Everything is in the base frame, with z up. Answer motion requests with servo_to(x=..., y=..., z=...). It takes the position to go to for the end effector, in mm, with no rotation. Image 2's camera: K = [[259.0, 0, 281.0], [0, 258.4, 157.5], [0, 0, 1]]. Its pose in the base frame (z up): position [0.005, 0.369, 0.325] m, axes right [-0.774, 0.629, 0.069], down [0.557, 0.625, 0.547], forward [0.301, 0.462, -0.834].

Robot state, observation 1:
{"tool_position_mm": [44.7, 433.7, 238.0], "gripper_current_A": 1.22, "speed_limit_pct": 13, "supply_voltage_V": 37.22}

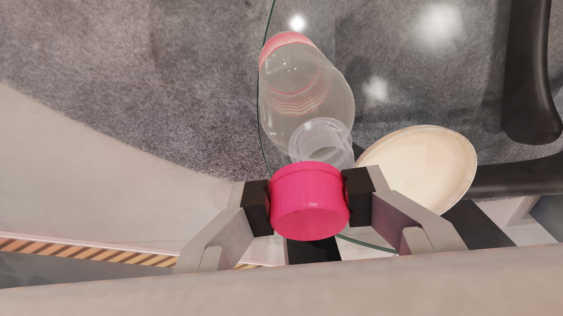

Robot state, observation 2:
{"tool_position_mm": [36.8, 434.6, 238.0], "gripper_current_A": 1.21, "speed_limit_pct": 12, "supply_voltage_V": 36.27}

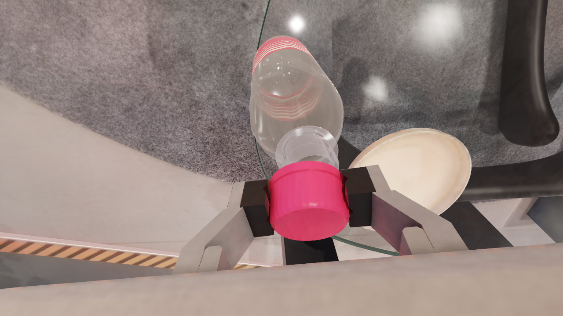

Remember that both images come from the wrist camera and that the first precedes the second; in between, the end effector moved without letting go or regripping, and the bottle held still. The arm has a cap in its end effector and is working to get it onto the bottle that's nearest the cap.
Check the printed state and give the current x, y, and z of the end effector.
[36.8, 434.6, 238.0]
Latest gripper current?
1.21 A
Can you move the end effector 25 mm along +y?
servo_to(x=36.8, y=459.6, z=238.0)
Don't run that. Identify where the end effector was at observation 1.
[44.7, 433.7, 238.0]
